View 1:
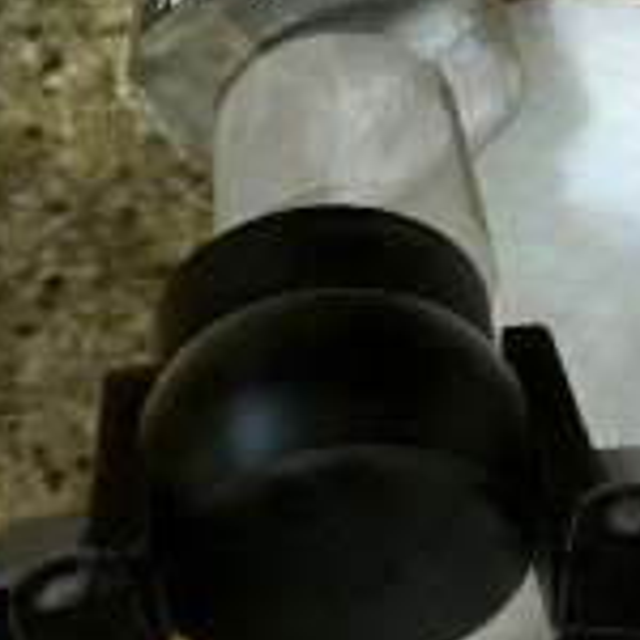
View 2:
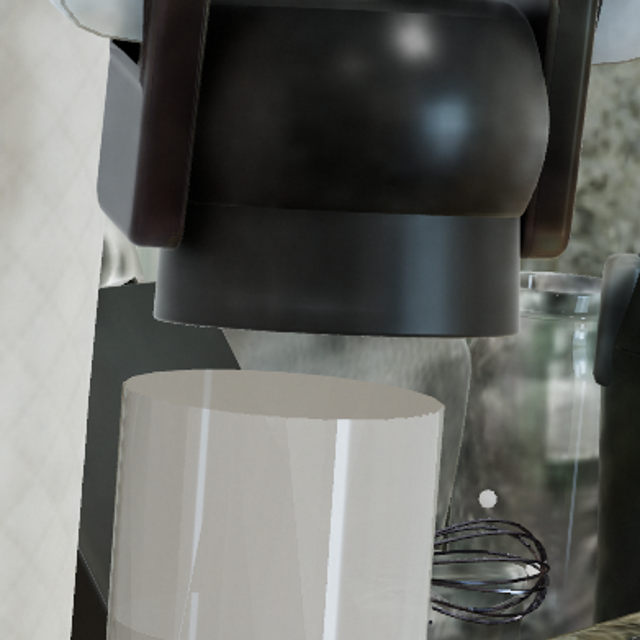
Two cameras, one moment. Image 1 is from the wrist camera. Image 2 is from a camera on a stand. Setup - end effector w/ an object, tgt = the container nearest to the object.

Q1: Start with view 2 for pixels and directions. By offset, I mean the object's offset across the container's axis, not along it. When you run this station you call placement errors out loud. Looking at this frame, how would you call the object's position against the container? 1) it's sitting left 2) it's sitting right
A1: 2

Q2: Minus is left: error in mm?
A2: 6 mm

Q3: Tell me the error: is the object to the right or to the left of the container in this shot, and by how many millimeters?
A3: To the right, 6 millimeters

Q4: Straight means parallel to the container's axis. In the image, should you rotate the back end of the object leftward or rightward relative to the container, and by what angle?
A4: Rightward, 2°

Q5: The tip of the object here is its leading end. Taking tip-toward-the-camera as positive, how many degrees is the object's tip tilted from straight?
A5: 4 degrees

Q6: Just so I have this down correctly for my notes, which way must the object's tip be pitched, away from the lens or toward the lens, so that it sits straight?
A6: Away
